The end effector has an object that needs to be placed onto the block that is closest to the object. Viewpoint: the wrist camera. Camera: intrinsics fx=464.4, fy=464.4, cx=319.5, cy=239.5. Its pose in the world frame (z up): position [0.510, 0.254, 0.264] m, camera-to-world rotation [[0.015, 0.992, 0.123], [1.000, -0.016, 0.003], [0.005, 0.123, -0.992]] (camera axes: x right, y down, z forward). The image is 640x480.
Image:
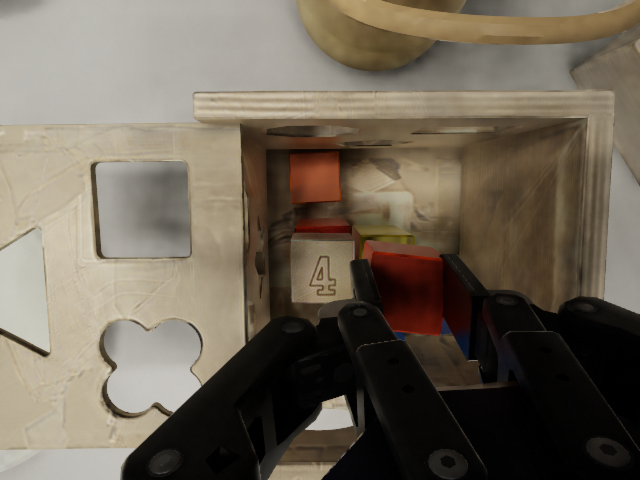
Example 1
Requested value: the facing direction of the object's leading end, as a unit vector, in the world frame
[-0.04, 0.00, -1.00]
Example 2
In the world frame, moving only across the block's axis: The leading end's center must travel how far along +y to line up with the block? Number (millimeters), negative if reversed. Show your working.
Move right ≈ 3.5 mm, along [0.02, 1.00, 0.00]
Move down in the image ≈ 1.6 mm, along [1.00, -0.02, 0.00]
y: 3.5 × 1.0 + 1.6 × -0.02 = 3.5 mm
Final answer: +3.5
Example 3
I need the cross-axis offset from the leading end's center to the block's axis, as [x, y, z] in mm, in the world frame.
[1.6, 3.5, 0.0]
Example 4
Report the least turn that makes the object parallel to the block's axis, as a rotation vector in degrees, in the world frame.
[0, -2, 0]
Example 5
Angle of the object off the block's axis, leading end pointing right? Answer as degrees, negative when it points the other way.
0
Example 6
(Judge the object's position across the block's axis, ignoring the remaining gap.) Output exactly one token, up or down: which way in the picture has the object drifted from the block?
up
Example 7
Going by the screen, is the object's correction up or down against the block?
The correction is down on the screen.
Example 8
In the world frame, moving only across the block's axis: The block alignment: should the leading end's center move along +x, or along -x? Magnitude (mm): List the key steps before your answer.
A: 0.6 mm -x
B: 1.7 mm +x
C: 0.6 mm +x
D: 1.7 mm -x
Move right ≈ 3.5 mm, along [0.02, 1.00, 0.00]
Move down in the image ≈ 1.6 mm, along [1.00, -0.02, 0.00]
x: 3.5 × 0.02 + 1.6 × 1.0 = 1.7 mm
Final answer: B
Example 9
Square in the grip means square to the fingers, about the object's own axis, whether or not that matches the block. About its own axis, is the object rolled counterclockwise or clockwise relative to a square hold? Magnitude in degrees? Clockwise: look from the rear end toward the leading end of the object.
Clockwise, 10°
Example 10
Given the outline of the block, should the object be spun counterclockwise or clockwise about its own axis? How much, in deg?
Counterclockwise, 6°
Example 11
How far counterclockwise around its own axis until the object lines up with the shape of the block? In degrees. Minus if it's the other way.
+6
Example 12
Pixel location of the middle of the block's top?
[386, 262]
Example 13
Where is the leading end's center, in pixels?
[394, 276]
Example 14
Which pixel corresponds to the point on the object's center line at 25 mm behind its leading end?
[405, 293]
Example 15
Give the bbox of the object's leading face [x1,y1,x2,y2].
[355, 239, 433, 313]
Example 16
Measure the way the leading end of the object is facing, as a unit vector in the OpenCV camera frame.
[-0.01, -0.16, 0.99]
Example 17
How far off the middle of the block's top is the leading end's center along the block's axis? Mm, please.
Unclear from nearly end-on: probably 29 to 54 mm. A side view would settle it.
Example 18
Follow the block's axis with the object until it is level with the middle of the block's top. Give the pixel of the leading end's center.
[380, 259]
